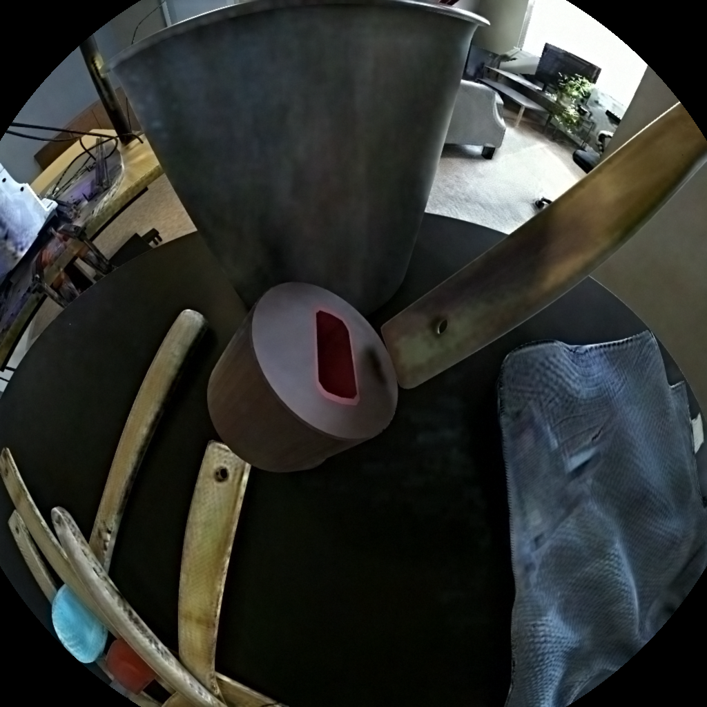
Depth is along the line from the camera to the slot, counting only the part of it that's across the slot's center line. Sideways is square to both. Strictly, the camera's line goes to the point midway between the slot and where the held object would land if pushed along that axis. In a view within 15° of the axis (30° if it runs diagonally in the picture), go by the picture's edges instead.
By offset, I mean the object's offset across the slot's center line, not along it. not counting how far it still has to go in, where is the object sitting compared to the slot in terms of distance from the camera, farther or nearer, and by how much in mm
farther, 15.9 mm
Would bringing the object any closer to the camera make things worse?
No
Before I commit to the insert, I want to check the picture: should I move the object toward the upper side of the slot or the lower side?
Move it toward the upper side in the picture.
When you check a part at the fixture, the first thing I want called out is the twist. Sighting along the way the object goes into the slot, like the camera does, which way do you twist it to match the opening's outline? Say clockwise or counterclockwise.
clockwise
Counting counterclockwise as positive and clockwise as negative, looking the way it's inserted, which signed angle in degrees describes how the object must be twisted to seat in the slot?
-10°
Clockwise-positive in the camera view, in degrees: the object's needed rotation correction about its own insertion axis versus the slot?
10°
